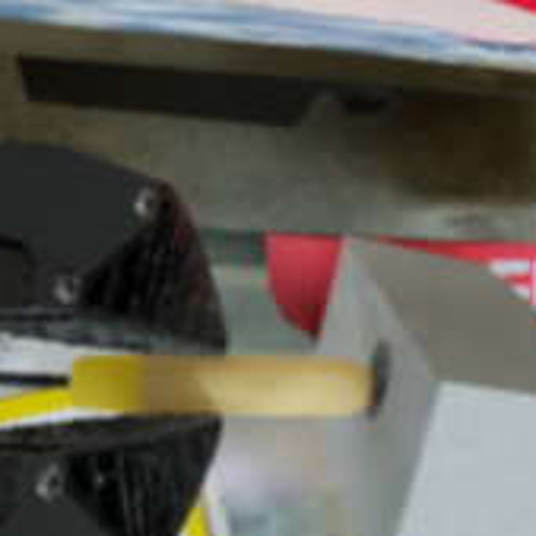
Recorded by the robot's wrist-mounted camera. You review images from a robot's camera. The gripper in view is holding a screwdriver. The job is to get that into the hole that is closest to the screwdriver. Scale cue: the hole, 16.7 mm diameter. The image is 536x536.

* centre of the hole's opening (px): (377, 379)
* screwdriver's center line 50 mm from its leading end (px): (133, 383)
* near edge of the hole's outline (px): (386, 380)
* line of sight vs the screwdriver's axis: 72.3°
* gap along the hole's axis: 3 mm
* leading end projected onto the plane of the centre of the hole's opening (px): (377, 389)
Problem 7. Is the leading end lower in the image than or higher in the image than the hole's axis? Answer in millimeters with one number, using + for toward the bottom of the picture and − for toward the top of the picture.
2
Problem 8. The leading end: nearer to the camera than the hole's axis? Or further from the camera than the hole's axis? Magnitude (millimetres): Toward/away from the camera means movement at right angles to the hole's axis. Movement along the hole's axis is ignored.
Hard to tell from this view: probably between 10 mm nearer and 2 mm further. A closer look or another angle would help.
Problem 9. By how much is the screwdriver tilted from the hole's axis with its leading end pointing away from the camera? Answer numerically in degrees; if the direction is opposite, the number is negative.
3.2
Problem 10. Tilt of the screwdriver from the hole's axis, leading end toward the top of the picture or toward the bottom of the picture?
up
